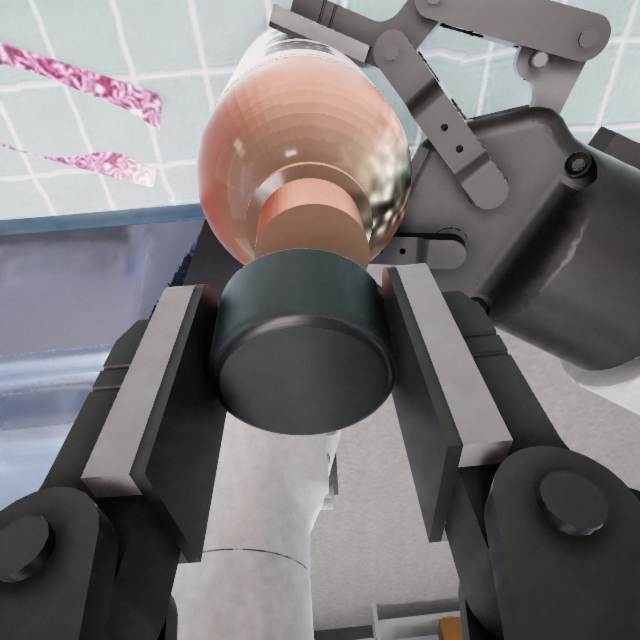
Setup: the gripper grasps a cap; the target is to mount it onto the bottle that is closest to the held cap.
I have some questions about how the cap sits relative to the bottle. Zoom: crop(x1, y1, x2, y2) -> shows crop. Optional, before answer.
crop(170, 120, 460, 410)
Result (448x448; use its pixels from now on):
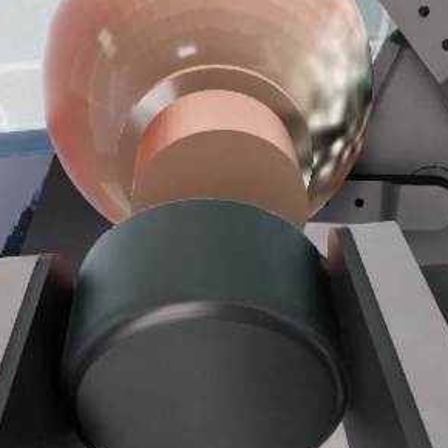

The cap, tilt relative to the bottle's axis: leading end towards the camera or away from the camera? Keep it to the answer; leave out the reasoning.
towards

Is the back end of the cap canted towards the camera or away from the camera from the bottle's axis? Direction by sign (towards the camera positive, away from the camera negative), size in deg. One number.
-3

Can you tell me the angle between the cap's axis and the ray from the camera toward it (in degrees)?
42

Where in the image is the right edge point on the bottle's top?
[309, 207]

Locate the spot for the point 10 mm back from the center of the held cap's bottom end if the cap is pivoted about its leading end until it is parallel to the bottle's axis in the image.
[207, 362]

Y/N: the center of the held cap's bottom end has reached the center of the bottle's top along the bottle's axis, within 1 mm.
no

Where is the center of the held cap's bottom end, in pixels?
[204, 305]

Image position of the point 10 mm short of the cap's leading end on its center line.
[205, 366]

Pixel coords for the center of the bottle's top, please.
[220, 213]

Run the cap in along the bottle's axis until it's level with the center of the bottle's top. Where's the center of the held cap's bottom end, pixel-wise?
[200, 225]

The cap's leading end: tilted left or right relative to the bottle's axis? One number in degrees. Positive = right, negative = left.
1

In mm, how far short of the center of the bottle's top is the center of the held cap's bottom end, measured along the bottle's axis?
18.1 mm

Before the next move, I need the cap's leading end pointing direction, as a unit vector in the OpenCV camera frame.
[-0.04, -0.67, 0.74]

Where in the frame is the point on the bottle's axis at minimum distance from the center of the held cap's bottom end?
[228, 292]

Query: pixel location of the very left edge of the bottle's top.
[130, 220]

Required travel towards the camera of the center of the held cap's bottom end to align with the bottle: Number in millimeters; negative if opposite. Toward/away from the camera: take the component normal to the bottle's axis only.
1.7

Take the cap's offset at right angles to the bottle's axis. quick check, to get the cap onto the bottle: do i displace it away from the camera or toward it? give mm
toward the camera, 1.7 mm
